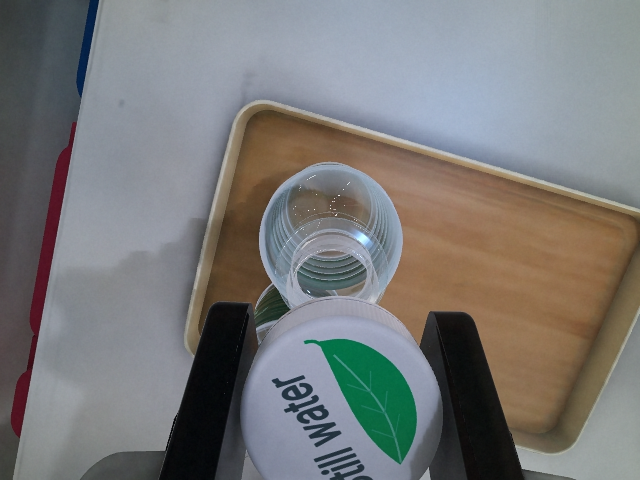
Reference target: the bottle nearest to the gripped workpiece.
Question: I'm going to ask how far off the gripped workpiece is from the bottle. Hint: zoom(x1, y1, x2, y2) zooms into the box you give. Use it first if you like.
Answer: zoom(150, 140, 490, 480)
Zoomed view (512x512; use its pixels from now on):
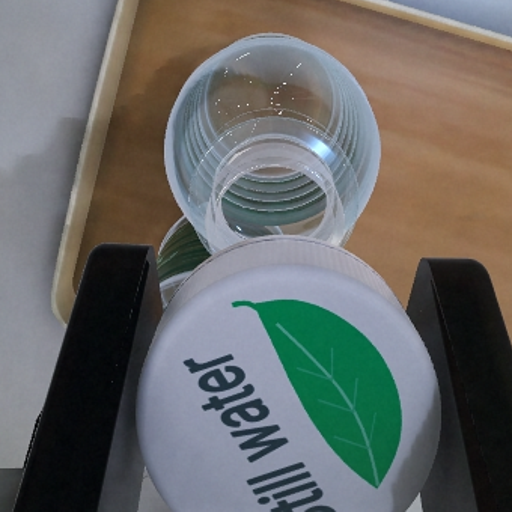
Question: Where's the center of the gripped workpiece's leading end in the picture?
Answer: (283, 363)
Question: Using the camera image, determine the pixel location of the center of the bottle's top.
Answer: (274, 225)
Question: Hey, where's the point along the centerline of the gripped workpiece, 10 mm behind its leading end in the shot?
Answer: (286, 397)
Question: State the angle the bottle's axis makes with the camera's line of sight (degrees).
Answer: 18
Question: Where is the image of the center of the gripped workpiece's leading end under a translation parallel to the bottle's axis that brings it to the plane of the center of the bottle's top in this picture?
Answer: (278, 256)
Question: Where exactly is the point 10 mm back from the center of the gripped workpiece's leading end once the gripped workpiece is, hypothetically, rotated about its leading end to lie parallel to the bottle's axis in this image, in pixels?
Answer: (286, 411)
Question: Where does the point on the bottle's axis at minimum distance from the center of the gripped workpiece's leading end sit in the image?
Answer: (278, 320)
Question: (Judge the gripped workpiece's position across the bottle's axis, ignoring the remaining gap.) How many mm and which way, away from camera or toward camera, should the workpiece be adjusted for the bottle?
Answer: 5.9 mm toward the camera.
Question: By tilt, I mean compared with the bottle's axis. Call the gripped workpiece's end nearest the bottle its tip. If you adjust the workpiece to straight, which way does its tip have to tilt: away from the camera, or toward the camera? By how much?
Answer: Toward the camera, 9 degrees
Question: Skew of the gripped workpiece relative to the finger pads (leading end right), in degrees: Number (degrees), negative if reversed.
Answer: -1
